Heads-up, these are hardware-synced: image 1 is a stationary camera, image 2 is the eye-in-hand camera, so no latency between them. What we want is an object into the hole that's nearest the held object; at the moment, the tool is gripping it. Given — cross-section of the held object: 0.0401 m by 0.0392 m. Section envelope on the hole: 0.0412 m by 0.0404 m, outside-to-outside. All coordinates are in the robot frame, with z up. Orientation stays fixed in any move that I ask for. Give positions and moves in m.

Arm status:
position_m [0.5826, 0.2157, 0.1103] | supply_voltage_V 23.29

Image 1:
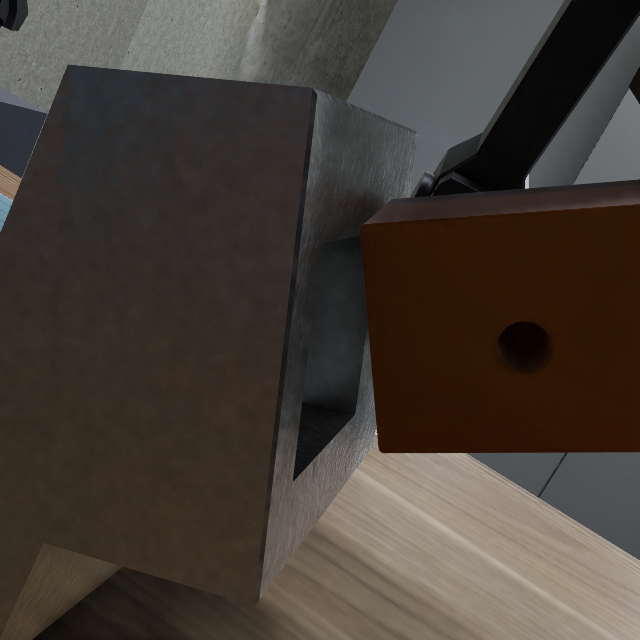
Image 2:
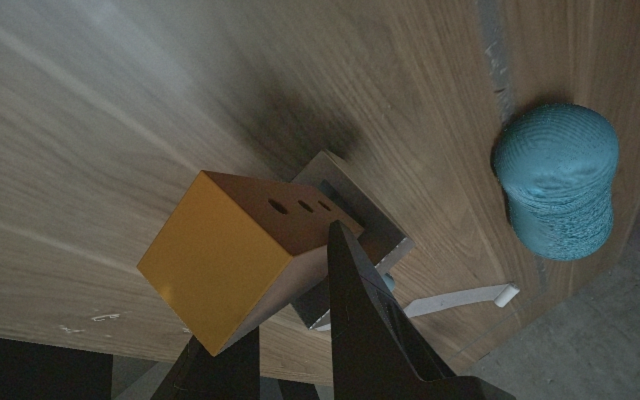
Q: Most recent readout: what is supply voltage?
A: 23.29 V
